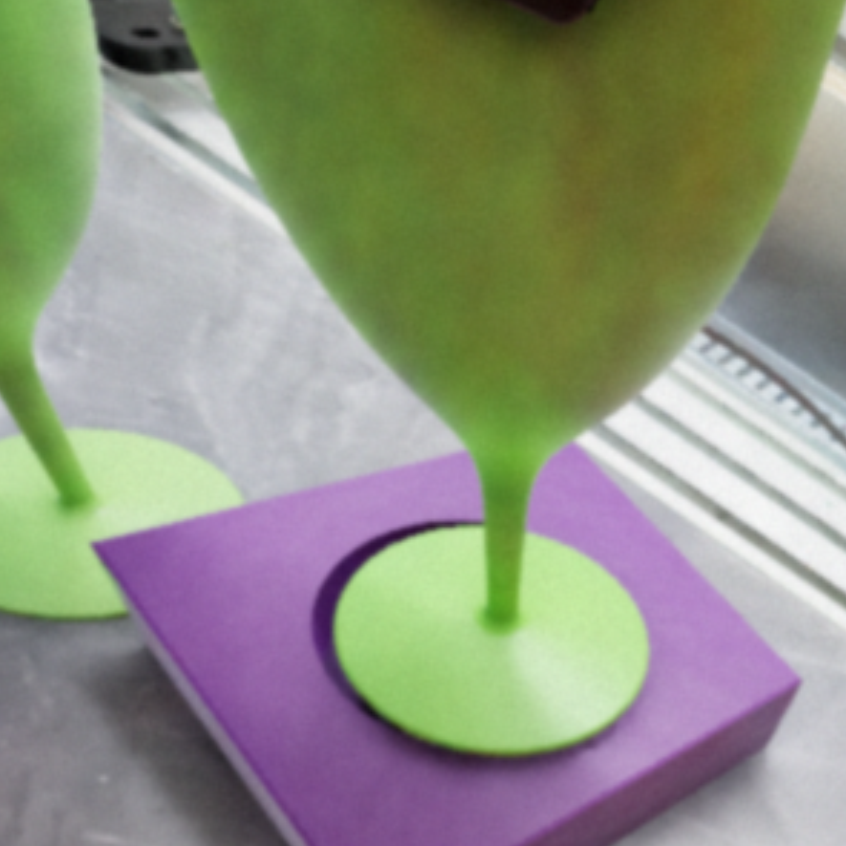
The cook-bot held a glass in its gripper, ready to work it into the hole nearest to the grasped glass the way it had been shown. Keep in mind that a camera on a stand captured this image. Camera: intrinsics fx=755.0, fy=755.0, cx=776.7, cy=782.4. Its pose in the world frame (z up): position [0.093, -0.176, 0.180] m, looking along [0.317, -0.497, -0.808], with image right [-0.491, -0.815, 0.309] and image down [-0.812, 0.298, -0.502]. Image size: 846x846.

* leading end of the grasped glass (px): (502, 634)
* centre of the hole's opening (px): (481, 624)
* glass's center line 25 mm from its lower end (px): (504, 561)
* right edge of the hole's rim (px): (628, 635)
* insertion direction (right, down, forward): [-0.31, 0.50, 0.81]
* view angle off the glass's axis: 41 degrees
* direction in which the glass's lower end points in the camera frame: [-0.31, 0.51, 0.80]
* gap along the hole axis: 2 mm
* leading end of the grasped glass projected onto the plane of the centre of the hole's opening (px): (501, 640)
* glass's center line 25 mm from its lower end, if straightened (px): (503, 562)
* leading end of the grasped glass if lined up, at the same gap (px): (481, 619)
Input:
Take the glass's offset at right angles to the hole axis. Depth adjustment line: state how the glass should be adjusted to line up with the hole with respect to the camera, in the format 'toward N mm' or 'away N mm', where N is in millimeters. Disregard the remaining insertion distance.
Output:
away 5 mm
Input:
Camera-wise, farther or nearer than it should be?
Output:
Nearer
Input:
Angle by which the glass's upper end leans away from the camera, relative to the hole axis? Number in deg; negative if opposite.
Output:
1
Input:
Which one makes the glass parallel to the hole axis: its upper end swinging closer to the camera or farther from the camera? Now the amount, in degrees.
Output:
1 degree closer
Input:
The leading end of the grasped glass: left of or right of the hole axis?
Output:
right
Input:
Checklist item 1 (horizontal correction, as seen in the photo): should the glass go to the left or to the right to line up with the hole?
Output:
Left
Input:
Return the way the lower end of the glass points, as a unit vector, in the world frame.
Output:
[-0.01, 0.01, -1.00]
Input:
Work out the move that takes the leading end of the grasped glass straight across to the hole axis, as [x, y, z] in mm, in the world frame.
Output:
[6.1, 3.1, 0.0]
